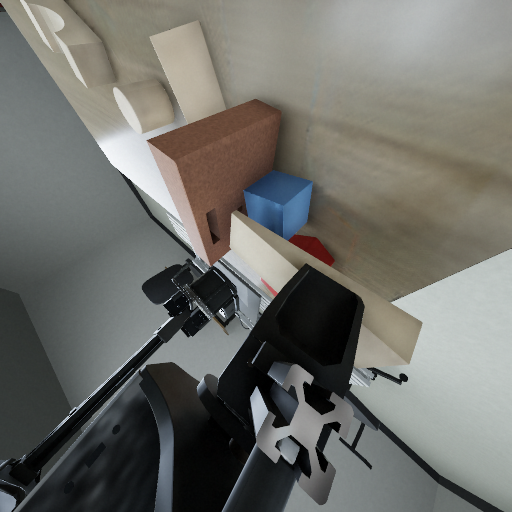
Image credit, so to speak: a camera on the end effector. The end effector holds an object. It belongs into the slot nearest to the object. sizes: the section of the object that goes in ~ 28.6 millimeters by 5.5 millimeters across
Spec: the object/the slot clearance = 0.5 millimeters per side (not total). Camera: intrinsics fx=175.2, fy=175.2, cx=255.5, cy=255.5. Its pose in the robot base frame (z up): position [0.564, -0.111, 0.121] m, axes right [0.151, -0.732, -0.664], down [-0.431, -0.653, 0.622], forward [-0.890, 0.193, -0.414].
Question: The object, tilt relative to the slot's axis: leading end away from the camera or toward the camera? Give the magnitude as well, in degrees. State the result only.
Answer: 0.6 degrees toward
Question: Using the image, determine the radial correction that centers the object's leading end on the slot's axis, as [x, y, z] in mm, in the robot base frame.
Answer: [-4.3, -0.4, 4.4]
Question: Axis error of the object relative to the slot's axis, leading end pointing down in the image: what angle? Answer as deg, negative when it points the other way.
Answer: 0.9
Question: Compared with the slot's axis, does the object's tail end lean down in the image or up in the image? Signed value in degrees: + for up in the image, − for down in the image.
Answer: 0.9
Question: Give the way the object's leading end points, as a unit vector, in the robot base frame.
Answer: [-0.10, 0.99, 0.02]
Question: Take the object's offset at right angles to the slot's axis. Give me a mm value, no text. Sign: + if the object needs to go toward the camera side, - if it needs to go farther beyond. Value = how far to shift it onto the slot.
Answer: -2.0
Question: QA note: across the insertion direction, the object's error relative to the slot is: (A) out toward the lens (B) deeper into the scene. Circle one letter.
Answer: A
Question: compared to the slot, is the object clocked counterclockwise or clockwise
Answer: clockwise
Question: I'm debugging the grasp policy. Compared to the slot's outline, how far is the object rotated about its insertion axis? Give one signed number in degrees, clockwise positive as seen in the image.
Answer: 6.9°
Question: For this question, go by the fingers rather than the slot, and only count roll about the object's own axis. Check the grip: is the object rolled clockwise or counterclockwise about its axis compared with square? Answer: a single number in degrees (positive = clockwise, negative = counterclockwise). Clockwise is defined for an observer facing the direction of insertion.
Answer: 7.7
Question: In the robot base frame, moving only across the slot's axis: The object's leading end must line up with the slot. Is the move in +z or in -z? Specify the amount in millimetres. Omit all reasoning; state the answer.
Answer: 4.4 mm +z
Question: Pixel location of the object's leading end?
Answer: [232, 230]
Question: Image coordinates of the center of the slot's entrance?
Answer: [214, 228]
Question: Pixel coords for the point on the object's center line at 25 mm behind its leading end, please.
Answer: [266, 256]
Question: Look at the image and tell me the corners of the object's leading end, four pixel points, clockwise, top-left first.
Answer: [230, 212], [236, 209], [233, 244], [229, 247]
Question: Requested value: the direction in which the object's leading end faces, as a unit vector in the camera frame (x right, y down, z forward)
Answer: [-0.76, -0.60, 0.27]
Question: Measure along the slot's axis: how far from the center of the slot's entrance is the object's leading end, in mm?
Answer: 11.3 mm
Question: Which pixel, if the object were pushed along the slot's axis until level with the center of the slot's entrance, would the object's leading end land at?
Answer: [218, 219]
